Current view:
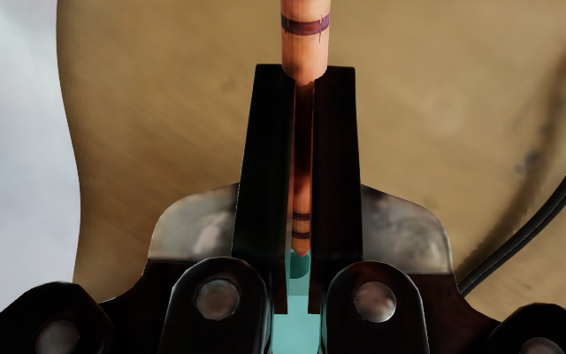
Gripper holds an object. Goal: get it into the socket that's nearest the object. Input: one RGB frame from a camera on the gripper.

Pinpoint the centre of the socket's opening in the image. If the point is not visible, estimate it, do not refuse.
(292, 262)

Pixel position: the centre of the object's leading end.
(301, 251)

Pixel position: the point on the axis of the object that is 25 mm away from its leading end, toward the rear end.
(302, 181)

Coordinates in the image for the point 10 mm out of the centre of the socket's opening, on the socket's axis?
(295, 237)

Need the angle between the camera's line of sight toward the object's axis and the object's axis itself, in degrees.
35.7

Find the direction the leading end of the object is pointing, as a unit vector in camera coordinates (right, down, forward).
[0.02, 0.69, 0.72]

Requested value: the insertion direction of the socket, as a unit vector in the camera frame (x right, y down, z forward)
[-0.04, 0.70, 0.72]

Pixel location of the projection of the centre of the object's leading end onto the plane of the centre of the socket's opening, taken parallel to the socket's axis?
(301, 256)

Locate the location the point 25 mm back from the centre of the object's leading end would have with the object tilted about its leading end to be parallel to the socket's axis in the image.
(309, 180)

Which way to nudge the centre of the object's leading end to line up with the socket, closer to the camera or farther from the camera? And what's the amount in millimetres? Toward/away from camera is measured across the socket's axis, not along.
2.1 mm closer

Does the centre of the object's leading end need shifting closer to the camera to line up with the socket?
yes

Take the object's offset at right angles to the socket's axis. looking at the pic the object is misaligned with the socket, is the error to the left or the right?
to the right

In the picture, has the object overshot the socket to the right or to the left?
It has overshot to the right.

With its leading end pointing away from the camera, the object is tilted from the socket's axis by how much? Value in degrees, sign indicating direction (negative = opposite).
0.8

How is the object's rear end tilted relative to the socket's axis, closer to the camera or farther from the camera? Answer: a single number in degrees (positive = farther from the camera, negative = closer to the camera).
-0.8

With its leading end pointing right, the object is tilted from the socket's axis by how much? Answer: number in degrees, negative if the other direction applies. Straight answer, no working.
3.5

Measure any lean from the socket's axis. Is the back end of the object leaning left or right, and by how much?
Left, 3.5°
